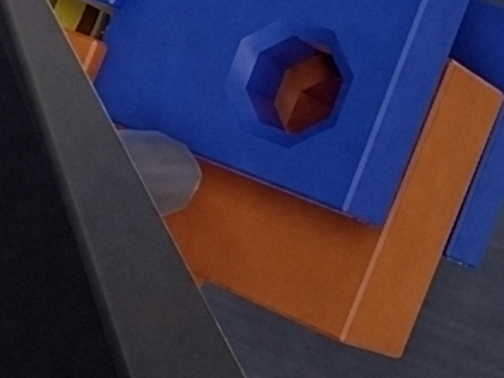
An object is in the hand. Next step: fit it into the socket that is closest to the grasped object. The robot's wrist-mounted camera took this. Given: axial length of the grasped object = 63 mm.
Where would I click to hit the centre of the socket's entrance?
[287, 81]
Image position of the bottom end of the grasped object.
[186, 174]
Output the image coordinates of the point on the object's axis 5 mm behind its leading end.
[156, 174]
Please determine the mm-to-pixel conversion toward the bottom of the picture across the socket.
12.8
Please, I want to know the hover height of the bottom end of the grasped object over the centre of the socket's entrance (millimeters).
6.1
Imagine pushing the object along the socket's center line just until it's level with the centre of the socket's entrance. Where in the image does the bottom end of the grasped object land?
[220, 188]
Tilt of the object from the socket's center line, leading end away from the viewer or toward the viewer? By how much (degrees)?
4° away
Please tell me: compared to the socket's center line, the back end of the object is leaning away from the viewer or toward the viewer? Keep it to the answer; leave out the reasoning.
Toward
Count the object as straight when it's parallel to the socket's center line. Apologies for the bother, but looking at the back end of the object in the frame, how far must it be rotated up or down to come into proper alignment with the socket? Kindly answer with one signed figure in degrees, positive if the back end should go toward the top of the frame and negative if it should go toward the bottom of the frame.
+10°
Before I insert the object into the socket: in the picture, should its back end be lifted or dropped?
Lifted
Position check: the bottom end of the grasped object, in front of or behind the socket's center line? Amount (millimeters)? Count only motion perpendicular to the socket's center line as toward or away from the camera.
1.3 mm behind
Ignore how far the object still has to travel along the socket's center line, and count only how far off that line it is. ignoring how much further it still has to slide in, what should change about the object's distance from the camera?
make it closer
